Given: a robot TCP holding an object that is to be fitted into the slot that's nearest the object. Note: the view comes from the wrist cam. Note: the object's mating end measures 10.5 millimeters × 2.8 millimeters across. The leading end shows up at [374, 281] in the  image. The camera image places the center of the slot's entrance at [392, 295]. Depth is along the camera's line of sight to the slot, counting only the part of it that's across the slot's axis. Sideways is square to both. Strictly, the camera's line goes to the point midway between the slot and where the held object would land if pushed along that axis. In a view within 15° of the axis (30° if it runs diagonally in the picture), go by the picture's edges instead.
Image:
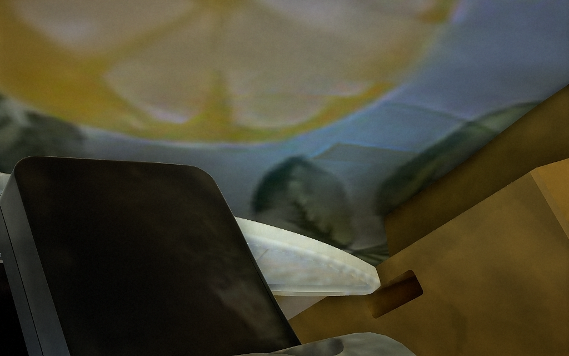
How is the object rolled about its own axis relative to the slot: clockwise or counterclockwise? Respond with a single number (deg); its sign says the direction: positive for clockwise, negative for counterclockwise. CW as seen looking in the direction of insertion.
-10

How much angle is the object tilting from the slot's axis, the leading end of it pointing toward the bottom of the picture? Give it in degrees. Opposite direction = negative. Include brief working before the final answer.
Leading end at [374, 281]
10 mm back along its center line: [319, 271]
If it were straight, that would be at [323, 301]
The difference has a component of 29.0 px toward the top of the picture
At about 7.68 px/mm, that's 29.0 / 7.68 = 3.8 mm
Its rear end leans asin(3.8 / 10) = 22° that way, so its leading end points toward the bottom of the picture
So: 22

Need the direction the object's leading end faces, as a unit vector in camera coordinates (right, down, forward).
[0.81, 0.21, 0.55]

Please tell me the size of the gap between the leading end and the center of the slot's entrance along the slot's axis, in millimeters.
2.8 mm

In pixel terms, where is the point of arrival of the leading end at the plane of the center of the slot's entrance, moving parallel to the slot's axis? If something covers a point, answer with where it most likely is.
[388, 276]

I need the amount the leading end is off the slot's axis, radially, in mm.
2.7 mm
